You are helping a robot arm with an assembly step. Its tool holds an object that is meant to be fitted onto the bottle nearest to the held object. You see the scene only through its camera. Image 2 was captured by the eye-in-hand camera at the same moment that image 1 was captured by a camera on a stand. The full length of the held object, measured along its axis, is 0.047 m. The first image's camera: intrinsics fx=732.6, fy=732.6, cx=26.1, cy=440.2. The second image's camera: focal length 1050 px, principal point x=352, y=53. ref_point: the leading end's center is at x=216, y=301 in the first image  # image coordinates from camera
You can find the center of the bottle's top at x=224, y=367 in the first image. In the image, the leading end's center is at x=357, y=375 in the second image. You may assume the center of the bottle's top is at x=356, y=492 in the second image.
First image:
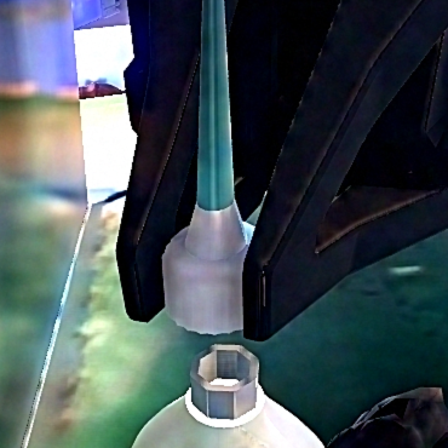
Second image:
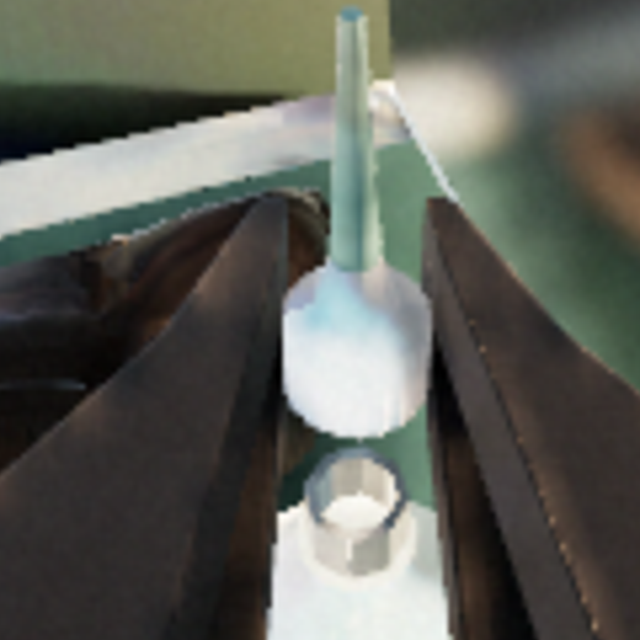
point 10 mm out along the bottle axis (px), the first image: x=223, y=325
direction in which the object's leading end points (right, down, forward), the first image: [0.20, 0.63, 0.75]
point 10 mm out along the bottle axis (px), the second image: x=355, y=439
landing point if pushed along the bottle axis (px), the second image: x=357, y=472
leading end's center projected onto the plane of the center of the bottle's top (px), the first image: x=218, y=377
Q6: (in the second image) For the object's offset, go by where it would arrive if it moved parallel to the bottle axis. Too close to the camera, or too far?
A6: Too far.
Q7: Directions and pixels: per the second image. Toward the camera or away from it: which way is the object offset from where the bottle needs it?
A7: Away
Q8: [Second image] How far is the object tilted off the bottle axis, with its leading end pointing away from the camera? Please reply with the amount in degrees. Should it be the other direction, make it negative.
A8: 0
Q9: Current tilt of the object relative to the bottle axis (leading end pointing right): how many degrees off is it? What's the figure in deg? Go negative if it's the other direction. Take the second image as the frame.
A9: 0
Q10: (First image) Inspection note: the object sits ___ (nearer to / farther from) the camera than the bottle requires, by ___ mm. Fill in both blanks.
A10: Nearer to, 2.4 mm
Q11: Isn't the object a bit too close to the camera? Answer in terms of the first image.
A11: Yes
